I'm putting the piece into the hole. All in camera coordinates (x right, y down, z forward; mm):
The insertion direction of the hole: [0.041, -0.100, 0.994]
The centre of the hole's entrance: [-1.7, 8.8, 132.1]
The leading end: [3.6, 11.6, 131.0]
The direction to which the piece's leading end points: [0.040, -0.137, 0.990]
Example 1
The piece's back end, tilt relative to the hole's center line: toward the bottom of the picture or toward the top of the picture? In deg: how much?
2° down
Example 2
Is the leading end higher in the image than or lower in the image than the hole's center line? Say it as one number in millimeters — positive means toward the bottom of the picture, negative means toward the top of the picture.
+2.7
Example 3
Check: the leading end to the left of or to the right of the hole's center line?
right
